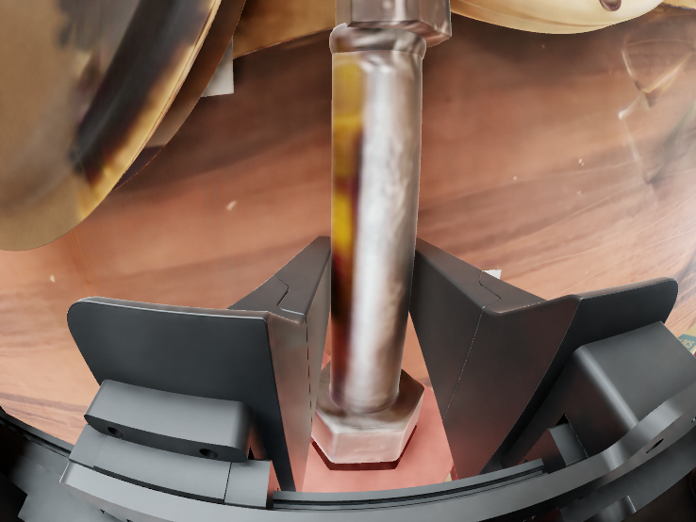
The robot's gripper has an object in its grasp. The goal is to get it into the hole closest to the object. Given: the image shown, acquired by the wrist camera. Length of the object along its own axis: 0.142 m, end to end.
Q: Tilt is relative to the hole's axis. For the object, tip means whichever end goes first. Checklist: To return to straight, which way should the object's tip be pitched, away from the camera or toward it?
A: The tip should be pitched 4.0° away from the camera.
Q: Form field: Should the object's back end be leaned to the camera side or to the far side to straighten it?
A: The back end should be leaned 4.0° to the camera side.
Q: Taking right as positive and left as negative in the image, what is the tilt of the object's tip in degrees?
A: 4.9°
